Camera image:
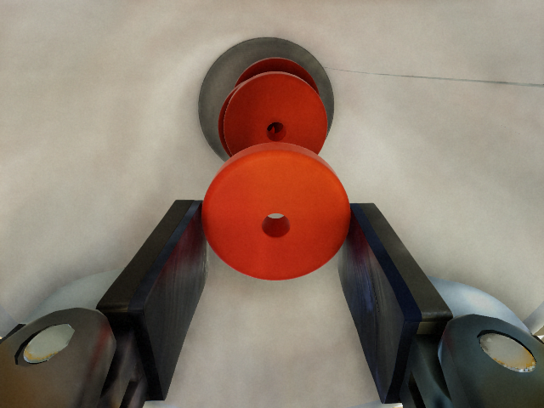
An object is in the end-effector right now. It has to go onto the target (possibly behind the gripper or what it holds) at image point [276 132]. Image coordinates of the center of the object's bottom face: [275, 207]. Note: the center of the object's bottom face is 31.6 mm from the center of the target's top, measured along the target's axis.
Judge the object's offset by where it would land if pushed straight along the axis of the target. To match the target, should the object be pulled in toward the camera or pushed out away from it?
Pulled in
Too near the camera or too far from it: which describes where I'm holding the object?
Too far from it.
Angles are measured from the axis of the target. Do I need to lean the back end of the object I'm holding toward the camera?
No.
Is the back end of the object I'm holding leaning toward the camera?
Yes.
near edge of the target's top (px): [267, 75]
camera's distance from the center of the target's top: 10.2 cm
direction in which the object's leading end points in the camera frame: [0.00, -0.45, 0.89]
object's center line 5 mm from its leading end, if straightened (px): [276, 217]
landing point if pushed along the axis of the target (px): [270, 162]
